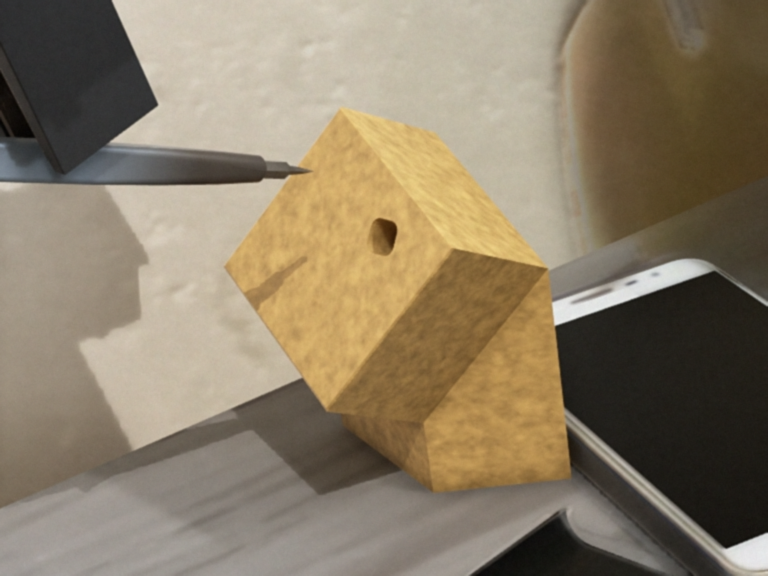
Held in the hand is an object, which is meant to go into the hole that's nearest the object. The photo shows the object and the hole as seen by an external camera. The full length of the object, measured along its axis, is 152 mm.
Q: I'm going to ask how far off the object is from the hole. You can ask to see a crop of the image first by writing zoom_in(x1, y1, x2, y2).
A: zoom_in(170, 50, 470, 350)
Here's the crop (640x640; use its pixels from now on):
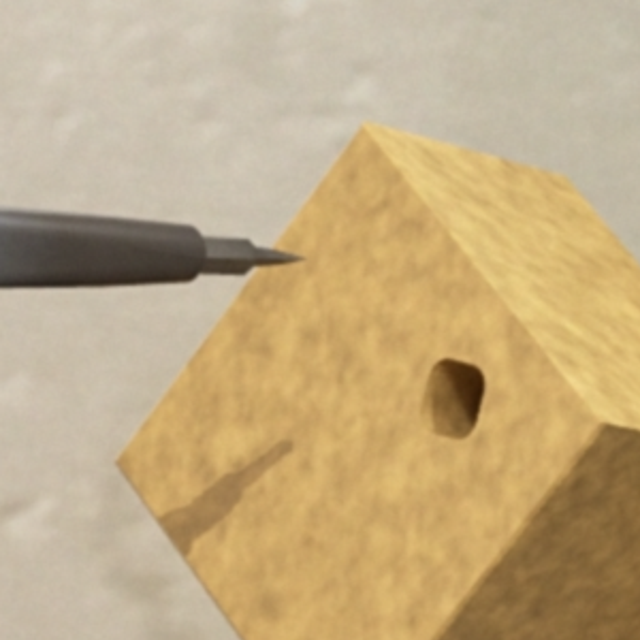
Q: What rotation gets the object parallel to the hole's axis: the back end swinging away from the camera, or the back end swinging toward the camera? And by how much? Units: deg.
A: Toward, 8°
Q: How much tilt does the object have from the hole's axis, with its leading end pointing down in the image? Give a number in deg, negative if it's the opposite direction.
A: -9
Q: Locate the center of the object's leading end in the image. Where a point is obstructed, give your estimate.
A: (299, 257)
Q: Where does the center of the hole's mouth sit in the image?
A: (452, 399)
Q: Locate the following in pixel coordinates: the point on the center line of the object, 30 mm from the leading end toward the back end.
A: (69, 249)
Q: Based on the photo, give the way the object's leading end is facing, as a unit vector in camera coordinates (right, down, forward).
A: [0.76, 0.00, 0.64]
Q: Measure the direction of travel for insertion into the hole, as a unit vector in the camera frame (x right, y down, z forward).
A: [0.64, 0.12, 0.76]
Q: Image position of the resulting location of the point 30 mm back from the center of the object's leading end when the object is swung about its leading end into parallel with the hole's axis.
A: (102, 210)
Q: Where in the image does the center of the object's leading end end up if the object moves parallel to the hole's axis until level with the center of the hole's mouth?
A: (469, 298)
